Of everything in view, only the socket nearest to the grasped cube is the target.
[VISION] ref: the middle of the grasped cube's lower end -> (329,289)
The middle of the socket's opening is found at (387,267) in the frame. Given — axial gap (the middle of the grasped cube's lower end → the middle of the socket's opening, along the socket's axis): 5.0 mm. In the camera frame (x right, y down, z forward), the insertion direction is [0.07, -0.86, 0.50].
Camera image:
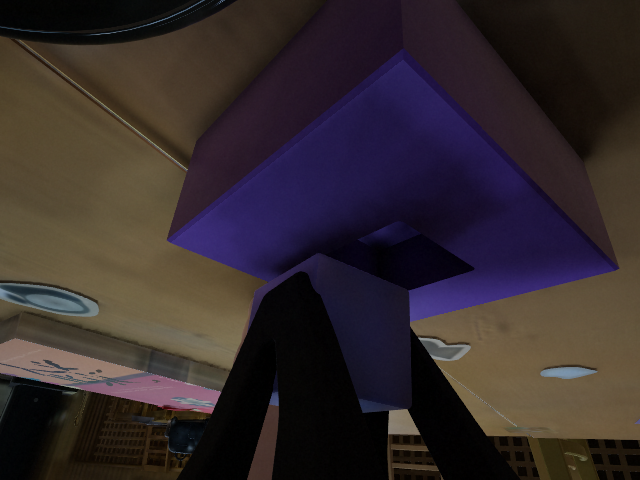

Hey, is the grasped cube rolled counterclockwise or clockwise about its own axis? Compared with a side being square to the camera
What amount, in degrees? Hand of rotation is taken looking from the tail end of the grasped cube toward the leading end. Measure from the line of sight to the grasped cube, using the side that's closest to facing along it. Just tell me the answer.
34.7 degrees clockwise
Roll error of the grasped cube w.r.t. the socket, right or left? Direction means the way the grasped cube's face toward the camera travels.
left
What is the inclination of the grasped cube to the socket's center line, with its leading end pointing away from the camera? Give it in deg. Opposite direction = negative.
-0.1
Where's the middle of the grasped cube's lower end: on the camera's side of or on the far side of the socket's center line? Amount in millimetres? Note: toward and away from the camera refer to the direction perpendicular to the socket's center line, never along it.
3.4 mm to the far side
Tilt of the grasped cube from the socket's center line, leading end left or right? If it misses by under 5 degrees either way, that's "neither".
neither
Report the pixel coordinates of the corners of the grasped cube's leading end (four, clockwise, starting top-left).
(253,288), (318,249), (411,289), (337,316)
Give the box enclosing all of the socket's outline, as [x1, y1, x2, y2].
[302, 219, 476, 299]
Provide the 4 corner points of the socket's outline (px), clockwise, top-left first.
(302,265), (400,219), (476,269), (379,299)
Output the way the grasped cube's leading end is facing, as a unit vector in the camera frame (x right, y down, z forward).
[0.09, -0.86, 0.50]
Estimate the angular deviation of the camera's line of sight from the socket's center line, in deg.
63.2
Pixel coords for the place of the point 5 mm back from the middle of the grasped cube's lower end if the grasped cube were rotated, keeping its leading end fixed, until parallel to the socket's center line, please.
(328,307)
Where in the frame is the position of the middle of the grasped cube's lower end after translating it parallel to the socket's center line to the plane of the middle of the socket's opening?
(330,271)
